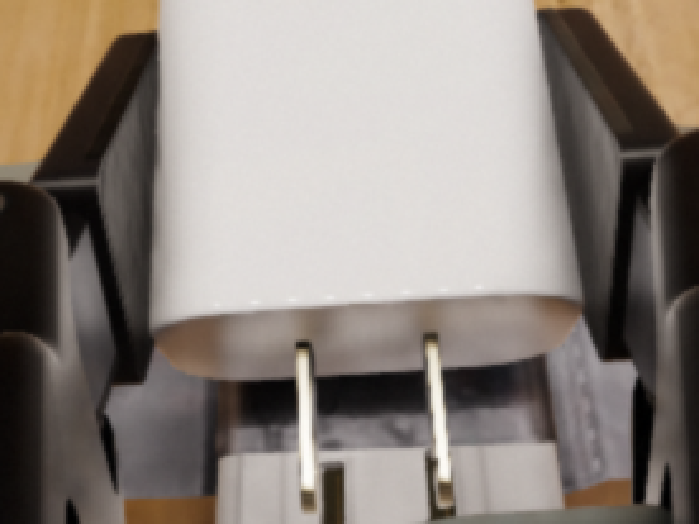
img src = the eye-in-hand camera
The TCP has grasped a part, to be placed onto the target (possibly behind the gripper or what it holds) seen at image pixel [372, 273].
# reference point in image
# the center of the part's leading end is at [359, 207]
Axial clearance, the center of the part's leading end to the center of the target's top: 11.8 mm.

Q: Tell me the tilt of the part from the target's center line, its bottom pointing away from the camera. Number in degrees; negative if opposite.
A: +10
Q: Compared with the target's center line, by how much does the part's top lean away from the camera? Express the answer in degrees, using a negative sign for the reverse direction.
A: -10
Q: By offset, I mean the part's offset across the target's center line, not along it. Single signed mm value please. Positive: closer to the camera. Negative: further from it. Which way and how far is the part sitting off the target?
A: -3.0
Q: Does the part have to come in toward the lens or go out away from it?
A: in
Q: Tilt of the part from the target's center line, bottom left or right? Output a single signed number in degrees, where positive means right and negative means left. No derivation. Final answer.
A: -3
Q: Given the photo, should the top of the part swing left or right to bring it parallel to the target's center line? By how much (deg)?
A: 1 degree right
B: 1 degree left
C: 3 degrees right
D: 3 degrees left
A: D
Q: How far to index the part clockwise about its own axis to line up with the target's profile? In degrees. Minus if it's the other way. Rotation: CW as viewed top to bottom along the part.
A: +1
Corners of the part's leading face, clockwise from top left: [223, 72], [477, 53], [519, 365], [223, 384]
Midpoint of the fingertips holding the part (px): [352, 96]
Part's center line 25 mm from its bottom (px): [350, 111]
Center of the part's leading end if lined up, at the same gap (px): [362, 227]
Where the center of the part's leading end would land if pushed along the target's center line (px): [369, 253]
